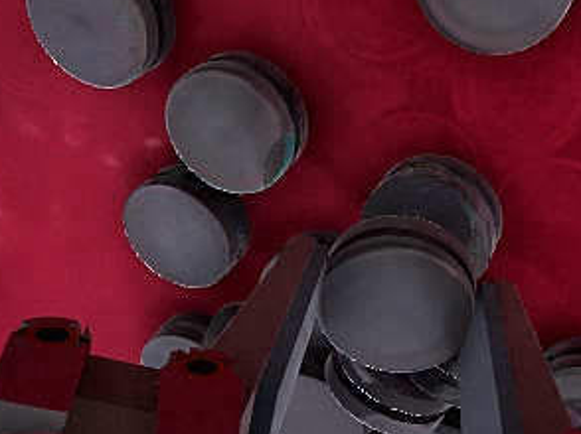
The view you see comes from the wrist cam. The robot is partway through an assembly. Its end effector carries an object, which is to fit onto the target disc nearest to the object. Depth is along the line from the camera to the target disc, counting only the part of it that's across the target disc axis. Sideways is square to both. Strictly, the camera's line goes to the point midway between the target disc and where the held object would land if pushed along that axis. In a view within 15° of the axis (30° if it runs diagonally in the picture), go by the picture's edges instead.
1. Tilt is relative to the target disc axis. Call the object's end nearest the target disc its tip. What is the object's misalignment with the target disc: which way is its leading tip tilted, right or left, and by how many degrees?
Left, 12.1 degrees
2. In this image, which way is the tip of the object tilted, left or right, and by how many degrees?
Left, 12.1 degrees
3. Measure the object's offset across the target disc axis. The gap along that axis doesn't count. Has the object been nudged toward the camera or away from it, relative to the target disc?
Toward it
